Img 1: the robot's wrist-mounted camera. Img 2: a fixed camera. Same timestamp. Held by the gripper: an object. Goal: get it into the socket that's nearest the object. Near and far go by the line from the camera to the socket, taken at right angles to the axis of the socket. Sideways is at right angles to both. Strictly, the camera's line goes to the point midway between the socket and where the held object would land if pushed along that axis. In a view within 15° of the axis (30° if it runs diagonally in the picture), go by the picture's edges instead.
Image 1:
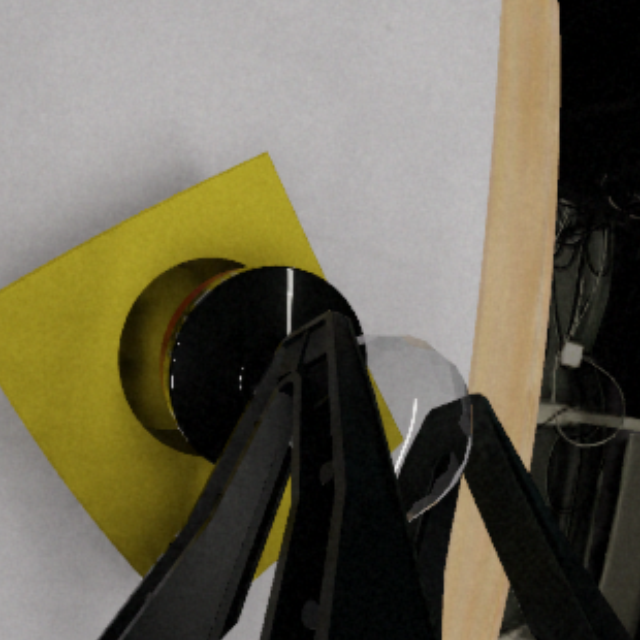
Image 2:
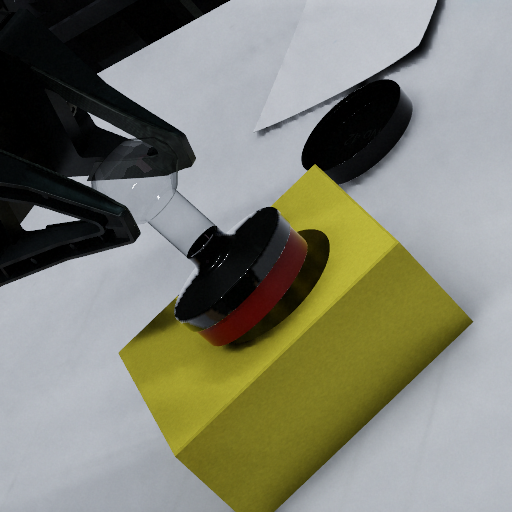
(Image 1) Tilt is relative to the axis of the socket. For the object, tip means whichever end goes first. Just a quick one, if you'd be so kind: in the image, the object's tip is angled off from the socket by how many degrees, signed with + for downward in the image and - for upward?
-8°
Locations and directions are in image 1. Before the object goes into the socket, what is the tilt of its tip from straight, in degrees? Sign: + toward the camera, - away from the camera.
-3°
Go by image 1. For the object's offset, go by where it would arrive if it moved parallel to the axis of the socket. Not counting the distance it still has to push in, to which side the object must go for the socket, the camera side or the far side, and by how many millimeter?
To the camera side, 7.9 mm.
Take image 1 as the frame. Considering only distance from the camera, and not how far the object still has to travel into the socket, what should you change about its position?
Move it closer to the camera
